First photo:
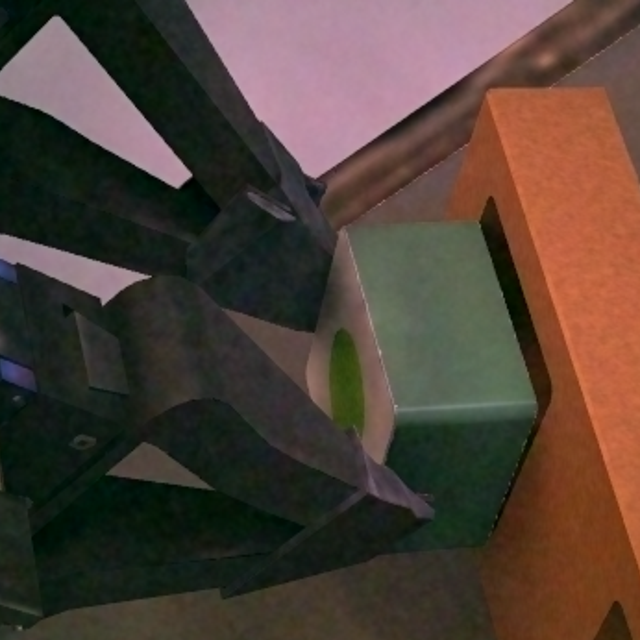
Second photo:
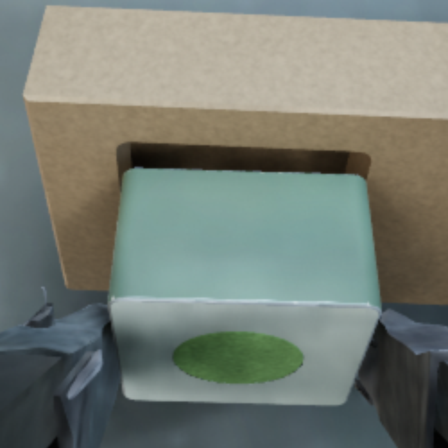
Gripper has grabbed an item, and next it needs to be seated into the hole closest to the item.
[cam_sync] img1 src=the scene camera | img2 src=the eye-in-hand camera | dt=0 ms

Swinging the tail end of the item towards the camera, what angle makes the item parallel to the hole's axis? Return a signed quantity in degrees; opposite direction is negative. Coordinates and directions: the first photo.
1

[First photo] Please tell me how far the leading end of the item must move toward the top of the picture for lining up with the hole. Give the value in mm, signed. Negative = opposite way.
3

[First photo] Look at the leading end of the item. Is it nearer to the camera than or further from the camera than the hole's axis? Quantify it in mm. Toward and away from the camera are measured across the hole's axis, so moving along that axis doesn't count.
Further, 3 mm

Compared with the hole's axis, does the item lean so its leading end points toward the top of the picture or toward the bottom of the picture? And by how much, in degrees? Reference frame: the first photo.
Up, 1°

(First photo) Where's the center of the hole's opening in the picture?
x=490, y=368

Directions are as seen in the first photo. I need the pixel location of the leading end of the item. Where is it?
x=481, y=385

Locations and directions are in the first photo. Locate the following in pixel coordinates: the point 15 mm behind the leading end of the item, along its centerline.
x=388, y=391

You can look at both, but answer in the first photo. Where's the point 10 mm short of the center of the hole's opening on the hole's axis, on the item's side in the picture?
x=428, y=370

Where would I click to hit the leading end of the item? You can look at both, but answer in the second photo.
x=240, y=233

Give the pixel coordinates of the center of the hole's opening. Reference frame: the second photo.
x=238, y=218

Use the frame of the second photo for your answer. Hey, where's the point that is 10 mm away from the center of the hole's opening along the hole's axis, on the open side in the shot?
x=237, y=272

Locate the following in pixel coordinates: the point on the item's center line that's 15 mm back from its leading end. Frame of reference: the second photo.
x=239, y=318

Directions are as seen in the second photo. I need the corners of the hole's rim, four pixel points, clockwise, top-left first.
x=114, y=141, x=374, y=152, x=337, y=280, x=128, y=271

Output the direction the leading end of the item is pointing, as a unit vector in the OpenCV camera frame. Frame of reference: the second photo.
[0.02, -0.74, 0.67]

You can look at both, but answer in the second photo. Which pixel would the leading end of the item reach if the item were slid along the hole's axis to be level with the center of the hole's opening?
x=240, y=230

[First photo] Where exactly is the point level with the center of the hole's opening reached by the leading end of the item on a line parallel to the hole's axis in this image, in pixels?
x=485, y=384

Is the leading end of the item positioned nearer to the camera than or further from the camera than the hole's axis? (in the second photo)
Further

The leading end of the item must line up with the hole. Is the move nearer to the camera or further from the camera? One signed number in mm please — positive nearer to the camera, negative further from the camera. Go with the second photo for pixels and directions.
4
